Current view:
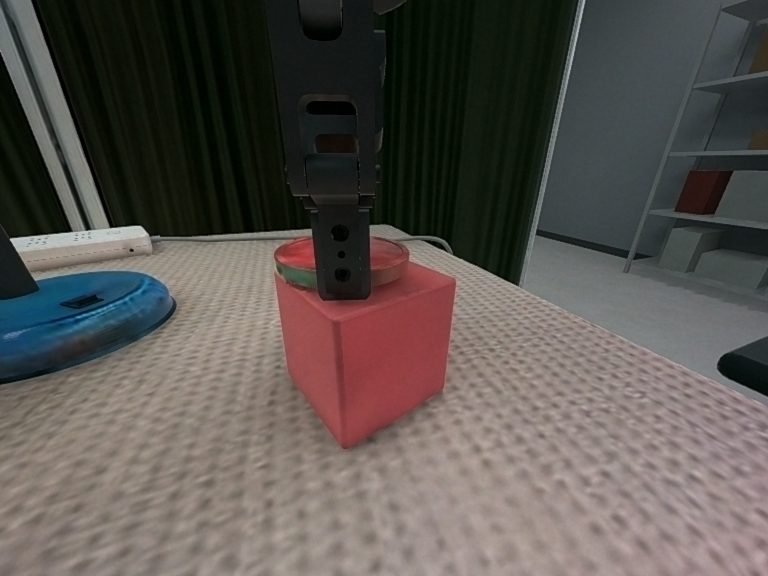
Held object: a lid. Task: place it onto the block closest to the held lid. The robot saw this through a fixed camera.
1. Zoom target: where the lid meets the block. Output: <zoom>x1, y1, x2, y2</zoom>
<zoom>220, 80, 640, 500</zoom>
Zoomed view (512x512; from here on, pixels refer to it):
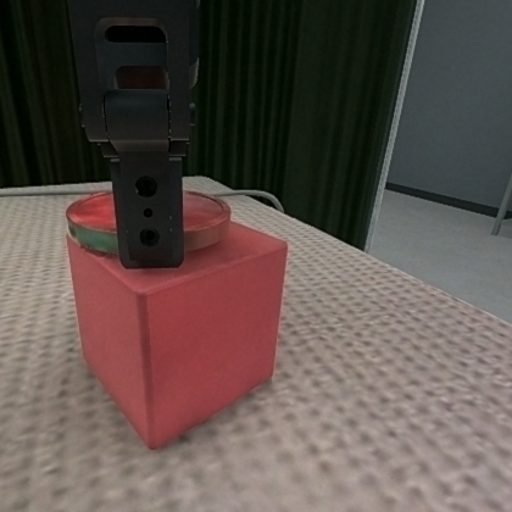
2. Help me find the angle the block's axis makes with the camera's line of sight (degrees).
70.0 degrees
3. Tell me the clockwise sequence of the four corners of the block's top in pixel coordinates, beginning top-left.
(60, 230), (191, 204), (292, 240), (139, 291)
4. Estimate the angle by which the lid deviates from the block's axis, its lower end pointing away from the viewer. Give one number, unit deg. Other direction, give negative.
0.3
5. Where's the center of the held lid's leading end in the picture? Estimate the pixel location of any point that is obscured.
(151, 224)
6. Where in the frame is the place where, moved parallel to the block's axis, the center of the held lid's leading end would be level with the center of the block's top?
(151, 229)
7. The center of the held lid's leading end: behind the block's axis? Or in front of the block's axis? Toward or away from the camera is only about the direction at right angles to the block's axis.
behind
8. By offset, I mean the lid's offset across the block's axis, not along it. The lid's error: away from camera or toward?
Away from the camera.
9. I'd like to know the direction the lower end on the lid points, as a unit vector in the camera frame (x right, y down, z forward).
[-0.03, 0.92, 0.39]
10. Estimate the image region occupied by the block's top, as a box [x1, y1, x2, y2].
[60, 204, 292, 291]
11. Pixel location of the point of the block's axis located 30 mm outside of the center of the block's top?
(171, 164)
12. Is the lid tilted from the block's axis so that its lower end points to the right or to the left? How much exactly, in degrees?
left, 1.0 degrees
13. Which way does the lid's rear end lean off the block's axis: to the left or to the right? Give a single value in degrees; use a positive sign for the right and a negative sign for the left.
1.0
